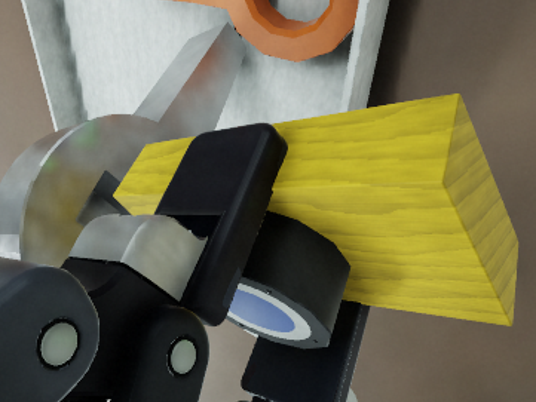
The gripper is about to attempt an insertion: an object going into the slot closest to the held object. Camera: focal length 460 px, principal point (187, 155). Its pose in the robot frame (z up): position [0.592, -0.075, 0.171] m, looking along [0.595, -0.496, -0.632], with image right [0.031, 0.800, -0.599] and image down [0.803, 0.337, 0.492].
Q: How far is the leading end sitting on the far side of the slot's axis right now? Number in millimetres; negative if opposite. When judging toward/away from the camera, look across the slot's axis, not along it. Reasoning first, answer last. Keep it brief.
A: Leading end at (174, 214), slot at (136, 230)
Gap along the axis ≈ 23.4 mm
Pushed straight in, it lands at (126, 216)
Its miss has a component of 10.0 px toward the camera
Scale that way ≈ 2.56 px/mm
Offset = 10.0 / 2.56 = 3.9 mm
Answer: -3.9
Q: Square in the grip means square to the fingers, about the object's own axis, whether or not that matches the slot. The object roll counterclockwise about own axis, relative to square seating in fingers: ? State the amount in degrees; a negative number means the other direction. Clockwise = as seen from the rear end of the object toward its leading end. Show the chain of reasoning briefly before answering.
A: Across its leading end, its midline runs from (159, 241) to (188, 190)
Square in the fingers, that would run from (159, 242) to (187, 189)
So it's rolled about 1° clockwise
Answer: -1
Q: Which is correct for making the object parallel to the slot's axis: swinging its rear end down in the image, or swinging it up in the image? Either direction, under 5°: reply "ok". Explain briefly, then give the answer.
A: Leading end at (174, 214)
50 mm back along its center line: (340, 216)
If it were straight, that would be at (335, 209)
The difference has a component of 6.7 px down in the image
At about 4.96 px/mm, that's 6.7 / 4.96 = 1.4 mm
Its rear end leans asin(1.4 / 50) = 2° that way, so its leading end points up in the image
Answer: ok
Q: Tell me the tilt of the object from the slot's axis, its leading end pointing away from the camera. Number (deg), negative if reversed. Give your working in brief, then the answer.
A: Leading end at (174, 214)
50 mm back along its center line: (340, 216)
If it were straight, that would be at (335, 209)
The difference has a component of 4.0 px away from the camera
At about 2.55 px/mm, that's 4.0 / 2.55 = 1.6 mm
Its rear end leans asin(1.6 / 50) = 2° that way, so its leading end points toward the camera
Answer: -2
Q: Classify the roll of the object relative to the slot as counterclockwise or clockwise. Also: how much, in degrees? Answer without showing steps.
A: clockwise, 3°
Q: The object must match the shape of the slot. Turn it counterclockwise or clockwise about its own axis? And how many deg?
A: counterclockwise, 3°
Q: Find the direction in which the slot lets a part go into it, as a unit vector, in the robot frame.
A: [0.51, -0.86, 0.00]
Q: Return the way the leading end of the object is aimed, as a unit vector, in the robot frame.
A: [0.47, -0.88, 0.01]
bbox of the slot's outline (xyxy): [74, 169, 187, 287]
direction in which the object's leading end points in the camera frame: [-0.70, 0.09, 0.71]
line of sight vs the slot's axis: 36°
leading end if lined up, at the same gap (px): (184, 230)
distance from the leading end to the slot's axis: 5.9 mm
